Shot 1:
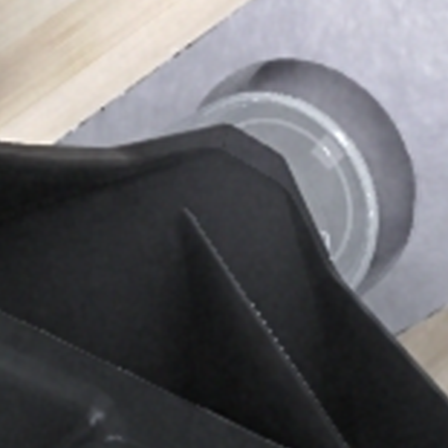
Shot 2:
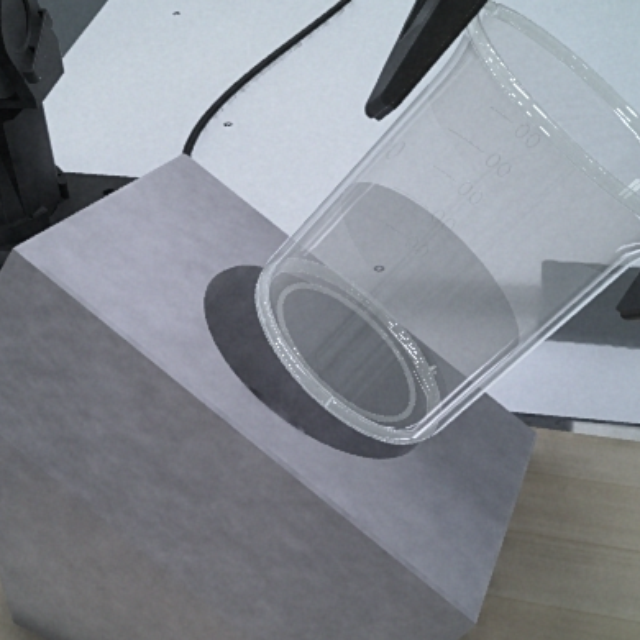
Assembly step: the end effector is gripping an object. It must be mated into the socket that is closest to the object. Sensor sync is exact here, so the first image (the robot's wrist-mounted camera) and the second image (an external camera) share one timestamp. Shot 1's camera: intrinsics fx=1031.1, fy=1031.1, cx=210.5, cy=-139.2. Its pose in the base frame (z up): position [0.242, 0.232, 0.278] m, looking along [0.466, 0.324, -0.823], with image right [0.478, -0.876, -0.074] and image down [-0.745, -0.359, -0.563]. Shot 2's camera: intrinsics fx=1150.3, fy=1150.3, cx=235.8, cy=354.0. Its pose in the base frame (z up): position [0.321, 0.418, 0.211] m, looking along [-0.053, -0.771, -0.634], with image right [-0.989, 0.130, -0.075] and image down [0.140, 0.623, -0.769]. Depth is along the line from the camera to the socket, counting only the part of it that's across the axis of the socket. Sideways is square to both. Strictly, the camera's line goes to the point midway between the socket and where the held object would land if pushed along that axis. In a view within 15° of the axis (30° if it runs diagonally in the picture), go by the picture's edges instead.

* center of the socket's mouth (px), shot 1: (292, 182)
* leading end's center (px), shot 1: (275, 199)
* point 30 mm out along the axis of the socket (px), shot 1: (238, 226)
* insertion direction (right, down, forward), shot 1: [0.37, 0.05, 0.93]
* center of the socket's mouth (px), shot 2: (317, 356)
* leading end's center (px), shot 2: (344, 354)
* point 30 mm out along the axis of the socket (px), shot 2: (416, 233)
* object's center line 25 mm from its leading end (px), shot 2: (439, 261)
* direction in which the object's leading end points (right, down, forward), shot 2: [-0.59, 0.62, 0.52]
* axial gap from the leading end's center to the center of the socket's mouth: 3 mm
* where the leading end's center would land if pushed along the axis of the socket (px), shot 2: (333, 367)
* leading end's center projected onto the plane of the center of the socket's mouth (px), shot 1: (280, 194)

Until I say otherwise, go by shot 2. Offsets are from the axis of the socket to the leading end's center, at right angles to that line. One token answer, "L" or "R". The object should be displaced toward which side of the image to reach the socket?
L

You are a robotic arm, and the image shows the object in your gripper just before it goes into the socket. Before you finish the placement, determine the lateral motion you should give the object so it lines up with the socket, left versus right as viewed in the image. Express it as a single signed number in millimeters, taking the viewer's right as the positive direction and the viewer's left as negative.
-3 mm

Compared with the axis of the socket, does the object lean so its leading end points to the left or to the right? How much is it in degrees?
6 deg left

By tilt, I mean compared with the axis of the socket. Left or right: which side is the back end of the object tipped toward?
Right

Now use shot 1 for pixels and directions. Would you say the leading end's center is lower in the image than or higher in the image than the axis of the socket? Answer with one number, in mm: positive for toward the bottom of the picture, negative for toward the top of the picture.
3

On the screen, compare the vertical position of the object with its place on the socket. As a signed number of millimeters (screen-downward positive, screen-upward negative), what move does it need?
-3 mm
